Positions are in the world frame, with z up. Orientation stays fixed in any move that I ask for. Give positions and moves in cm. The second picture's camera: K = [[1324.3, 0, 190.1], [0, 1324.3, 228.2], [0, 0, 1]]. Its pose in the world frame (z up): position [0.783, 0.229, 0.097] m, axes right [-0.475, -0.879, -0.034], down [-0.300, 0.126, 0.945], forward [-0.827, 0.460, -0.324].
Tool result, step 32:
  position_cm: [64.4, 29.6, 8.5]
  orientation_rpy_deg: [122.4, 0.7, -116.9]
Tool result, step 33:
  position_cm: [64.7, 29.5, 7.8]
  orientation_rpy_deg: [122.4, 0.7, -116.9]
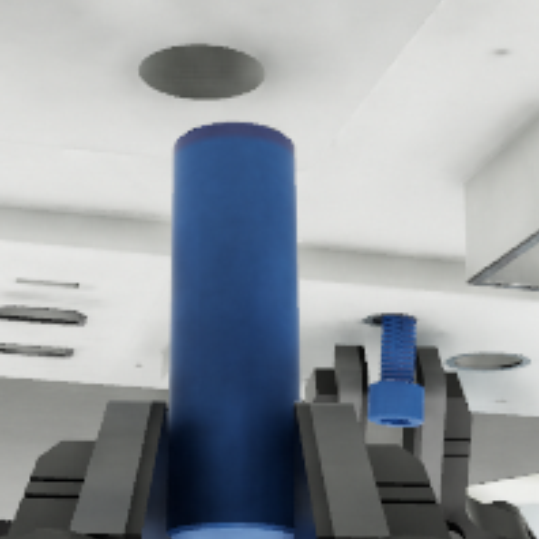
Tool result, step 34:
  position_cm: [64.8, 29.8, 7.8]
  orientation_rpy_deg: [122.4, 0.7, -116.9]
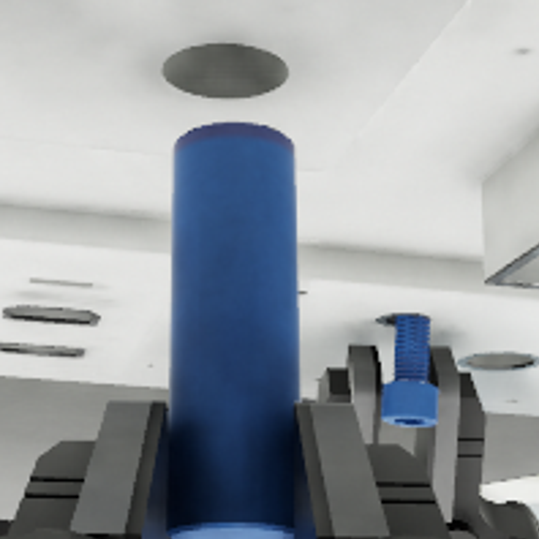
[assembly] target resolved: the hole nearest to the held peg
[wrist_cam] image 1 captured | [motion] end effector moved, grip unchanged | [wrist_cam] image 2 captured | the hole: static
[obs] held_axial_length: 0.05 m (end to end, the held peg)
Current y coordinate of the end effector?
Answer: 29.8
